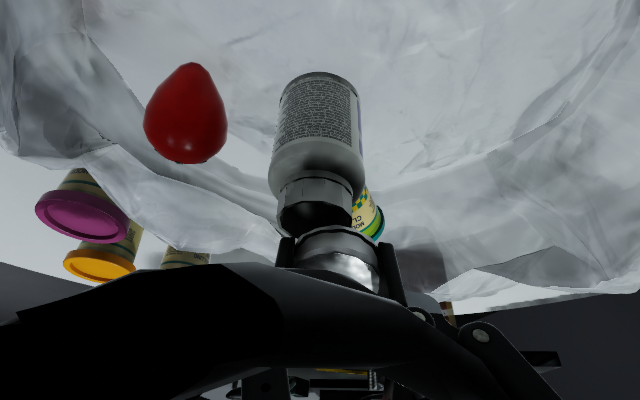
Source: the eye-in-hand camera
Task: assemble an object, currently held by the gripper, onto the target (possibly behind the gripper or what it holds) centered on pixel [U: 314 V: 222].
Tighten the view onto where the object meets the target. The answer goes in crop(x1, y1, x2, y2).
crop(230, 170, 410, 350)
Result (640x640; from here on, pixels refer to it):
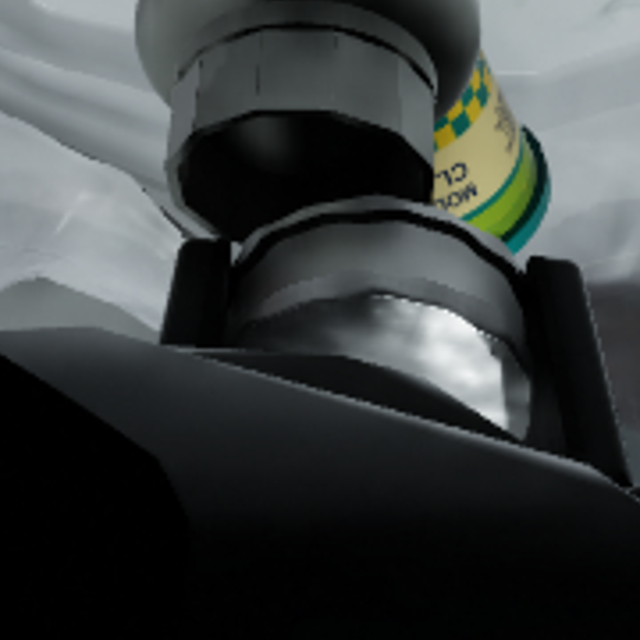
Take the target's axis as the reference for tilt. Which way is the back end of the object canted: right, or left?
It's canted left.
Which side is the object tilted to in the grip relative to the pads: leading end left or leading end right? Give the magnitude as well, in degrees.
Right, 1°
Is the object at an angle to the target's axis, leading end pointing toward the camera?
No
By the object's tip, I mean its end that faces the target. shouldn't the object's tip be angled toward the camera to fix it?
yes
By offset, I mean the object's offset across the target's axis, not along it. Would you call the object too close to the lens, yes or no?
No
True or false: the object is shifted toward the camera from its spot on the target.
False
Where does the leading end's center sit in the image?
[374, 314]
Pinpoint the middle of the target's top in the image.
[300, 187]
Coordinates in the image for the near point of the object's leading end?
[382, 195]
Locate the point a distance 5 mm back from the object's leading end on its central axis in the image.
[373, 344]
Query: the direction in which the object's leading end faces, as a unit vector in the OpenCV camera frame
[0.06, -0.60, 0.80]
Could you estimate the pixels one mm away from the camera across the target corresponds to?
4.3
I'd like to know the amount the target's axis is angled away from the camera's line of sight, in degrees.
57°
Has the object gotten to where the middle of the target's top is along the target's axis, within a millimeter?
No
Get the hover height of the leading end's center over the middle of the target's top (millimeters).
10.9 mm
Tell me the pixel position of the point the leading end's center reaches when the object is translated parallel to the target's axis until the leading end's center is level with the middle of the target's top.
[375, 240]
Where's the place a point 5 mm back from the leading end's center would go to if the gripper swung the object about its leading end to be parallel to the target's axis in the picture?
[374, 350]
